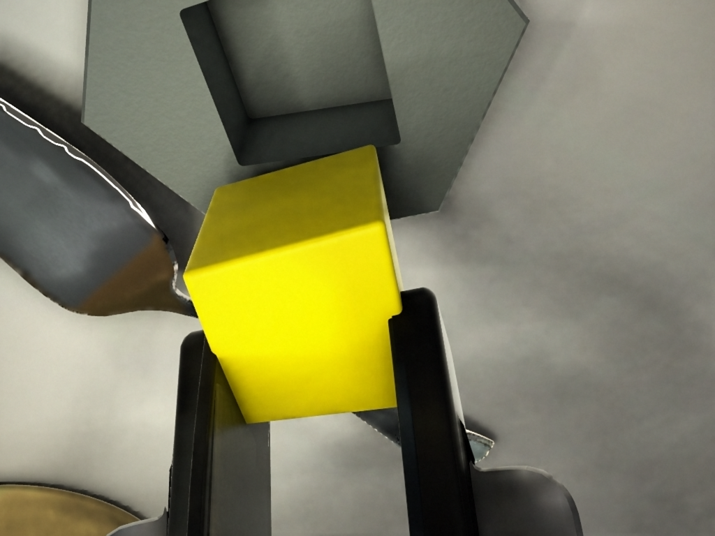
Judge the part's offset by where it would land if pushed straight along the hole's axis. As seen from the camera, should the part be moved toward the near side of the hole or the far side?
near
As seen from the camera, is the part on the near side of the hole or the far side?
far
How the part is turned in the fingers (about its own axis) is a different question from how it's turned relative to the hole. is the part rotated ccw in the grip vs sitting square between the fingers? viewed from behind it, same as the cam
no
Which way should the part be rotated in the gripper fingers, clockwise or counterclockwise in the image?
Counterclockwise
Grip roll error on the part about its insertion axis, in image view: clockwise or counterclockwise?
clockwise
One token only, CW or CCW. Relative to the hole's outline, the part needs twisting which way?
CCW
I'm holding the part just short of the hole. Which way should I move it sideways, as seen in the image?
Left.
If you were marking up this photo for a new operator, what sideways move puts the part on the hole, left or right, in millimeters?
Left, 5.0 mm
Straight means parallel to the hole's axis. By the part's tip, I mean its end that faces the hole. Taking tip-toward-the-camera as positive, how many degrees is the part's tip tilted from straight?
-10 degrees
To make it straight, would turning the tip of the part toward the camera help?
Yes
